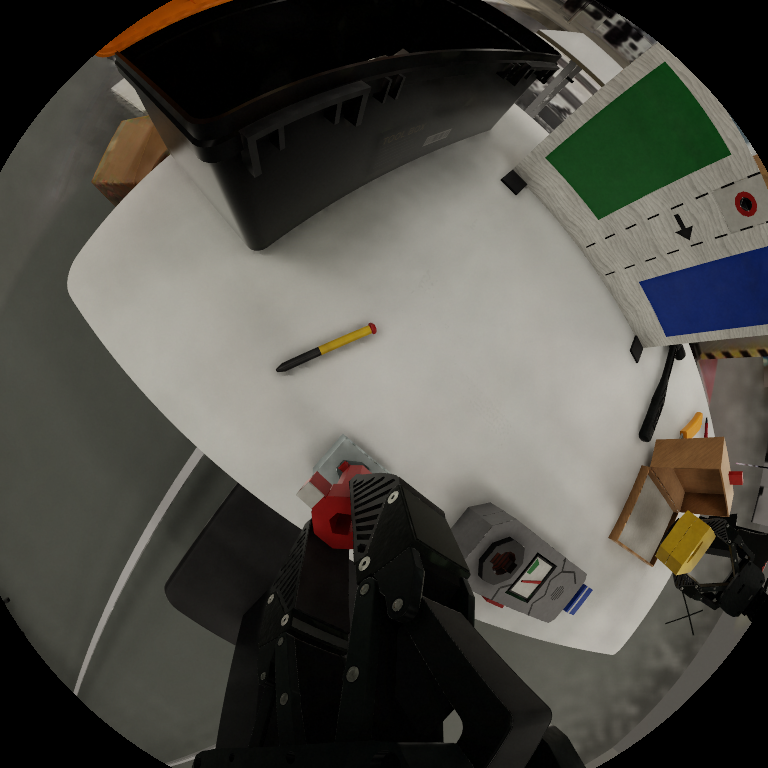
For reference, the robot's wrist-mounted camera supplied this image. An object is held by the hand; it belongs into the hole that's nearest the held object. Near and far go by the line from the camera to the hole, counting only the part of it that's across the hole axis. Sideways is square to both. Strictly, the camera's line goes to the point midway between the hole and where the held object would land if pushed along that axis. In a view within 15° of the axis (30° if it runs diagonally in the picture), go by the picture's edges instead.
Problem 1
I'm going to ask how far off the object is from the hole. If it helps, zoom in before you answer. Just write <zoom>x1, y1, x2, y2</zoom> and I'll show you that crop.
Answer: <zoom>310, 440, 430, 560</zoom>
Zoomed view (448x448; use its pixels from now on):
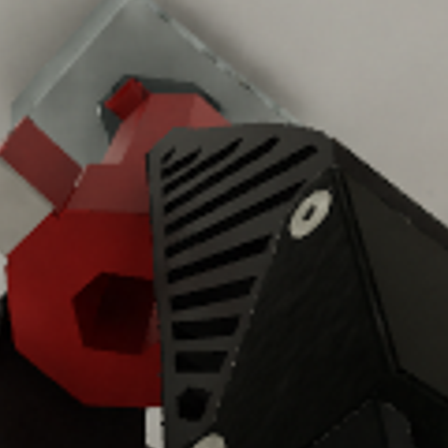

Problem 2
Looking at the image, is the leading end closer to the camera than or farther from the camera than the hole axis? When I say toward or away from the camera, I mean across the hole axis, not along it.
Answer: closer

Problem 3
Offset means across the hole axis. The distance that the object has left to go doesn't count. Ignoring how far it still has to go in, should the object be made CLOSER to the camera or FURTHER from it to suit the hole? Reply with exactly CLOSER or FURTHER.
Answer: FURTHER
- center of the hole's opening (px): (172, 140)
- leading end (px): (178, 139)
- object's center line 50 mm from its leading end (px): (139, 258)
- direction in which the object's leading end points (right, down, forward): [0.03, -0.05, 1.00]
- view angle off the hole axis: 19°
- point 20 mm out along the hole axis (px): (188, 172)
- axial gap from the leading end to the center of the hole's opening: 11 mm
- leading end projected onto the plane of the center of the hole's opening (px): (170, 123)
